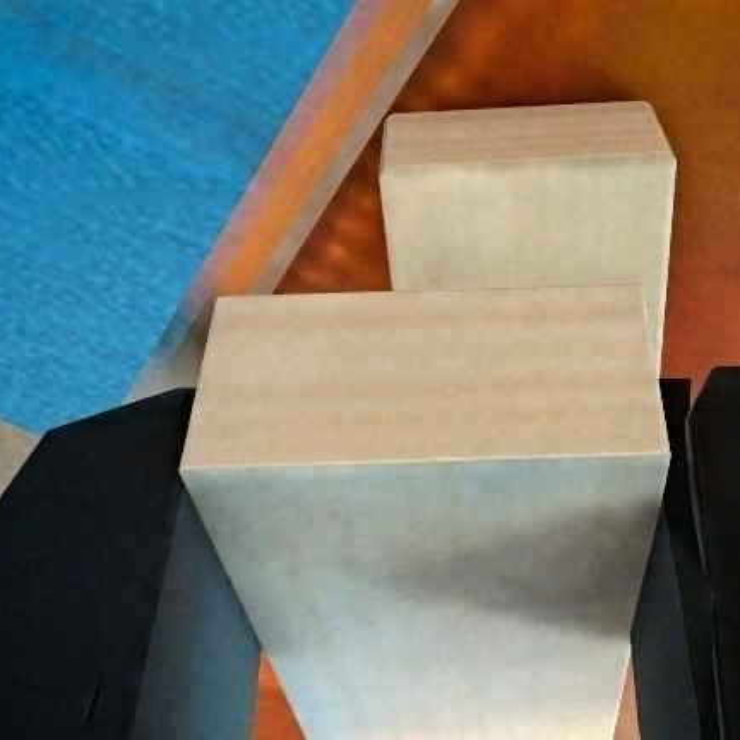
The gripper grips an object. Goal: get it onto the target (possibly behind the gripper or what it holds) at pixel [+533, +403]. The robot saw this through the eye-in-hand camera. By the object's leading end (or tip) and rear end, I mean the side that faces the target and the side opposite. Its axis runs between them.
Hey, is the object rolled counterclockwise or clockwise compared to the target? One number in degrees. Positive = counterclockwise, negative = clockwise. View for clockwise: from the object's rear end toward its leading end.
-1
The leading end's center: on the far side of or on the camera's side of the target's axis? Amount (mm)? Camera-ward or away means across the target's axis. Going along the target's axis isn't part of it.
Camera's side, 7.7 mm
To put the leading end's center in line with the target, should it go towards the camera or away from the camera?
Away
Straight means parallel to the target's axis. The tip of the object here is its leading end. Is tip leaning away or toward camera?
toward
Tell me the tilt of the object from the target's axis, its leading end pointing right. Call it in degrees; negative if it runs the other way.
2
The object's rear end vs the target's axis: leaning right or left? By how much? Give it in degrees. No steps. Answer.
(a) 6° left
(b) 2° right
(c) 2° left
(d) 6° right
c
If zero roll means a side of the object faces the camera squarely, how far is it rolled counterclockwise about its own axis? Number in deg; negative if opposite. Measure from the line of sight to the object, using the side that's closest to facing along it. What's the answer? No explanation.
3
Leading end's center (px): [452, 519]
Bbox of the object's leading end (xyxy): [214, 281, 643, 661]
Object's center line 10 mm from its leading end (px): [452, 621]
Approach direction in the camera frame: [-0.06, -0.60, 0.80]
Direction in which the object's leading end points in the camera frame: [-0.03, -0.77, 0.64]
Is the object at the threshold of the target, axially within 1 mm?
No
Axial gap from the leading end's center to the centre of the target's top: 25.5 mm
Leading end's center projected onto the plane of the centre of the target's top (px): [449, 356]
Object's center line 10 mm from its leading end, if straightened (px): [454, 606]
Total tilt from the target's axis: 13°
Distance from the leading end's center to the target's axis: 12.0 mm
